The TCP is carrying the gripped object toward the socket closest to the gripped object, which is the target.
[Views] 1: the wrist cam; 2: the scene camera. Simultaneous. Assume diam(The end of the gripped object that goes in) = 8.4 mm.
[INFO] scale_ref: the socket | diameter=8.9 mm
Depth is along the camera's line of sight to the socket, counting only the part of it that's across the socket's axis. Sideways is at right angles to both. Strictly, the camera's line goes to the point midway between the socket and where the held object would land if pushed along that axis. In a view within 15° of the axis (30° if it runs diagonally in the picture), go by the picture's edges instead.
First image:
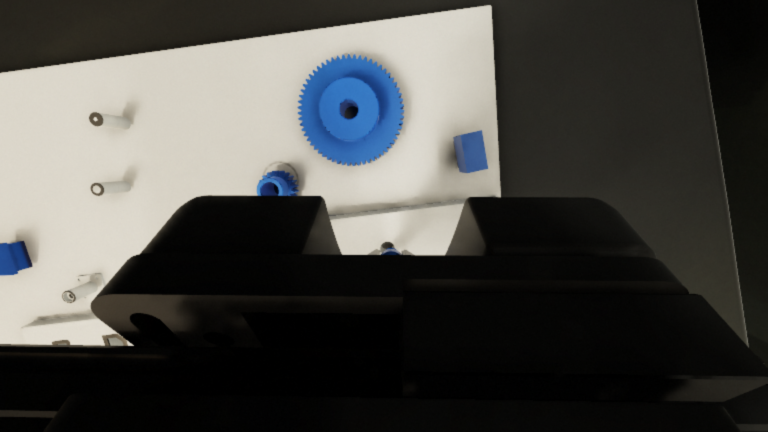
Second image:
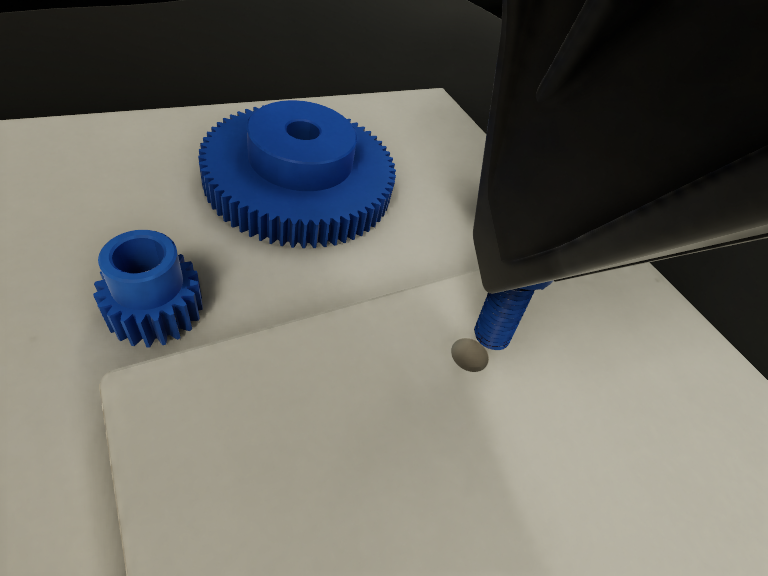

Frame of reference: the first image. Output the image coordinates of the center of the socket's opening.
(387, 248)
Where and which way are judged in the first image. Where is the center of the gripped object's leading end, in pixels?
(391, 254)
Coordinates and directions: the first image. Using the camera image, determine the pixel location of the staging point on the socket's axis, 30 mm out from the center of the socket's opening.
(388, 265)
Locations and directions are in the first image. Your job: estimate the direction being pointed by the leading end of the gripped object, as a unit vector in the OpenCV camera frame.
[0.03, -0.05, 1.00]
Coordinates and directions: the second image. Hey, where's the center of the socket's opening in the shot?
(470, 354)
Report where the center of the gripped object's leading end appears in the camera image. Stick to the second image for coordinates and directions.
(491, 335)
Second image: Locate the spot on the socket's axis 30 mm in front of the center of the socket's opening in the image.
(522, 272)
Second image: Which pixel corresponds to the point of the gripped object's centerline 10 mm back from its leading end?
(504, 304)
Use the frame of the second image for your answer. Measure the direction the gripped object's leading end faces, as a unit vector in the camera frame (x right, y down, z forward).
[-0.11, 0.72, 0.68]
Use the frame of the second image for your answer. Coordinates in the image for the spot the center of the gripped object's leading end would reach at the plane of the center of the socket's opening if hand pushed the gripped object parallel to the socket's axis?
(478, 355)
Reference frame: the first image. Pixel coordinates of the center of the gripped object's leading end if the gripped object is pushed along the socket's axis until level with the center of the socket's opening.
(390, 249)
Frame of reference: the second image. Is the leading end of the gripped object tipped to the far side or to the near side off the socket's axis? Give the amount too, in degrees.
near side, 3.7°
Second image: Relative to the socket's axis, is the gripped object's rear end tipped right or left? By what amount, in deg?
left, 7.4°
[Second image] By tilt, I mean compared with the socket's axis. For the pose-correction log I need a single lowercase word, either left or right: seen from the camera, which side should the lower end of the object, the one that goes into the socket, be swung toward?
left
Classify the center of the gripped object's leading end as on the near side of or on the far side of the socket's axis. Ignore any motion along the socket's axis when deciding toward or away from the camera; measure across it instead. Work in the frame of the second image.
far side
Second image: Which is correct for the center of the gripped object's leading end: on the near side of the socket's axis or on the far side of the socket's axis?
far side
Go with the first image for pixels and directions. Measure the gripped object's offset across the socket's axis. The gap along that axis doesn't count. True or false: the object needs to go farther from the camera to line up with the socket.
False
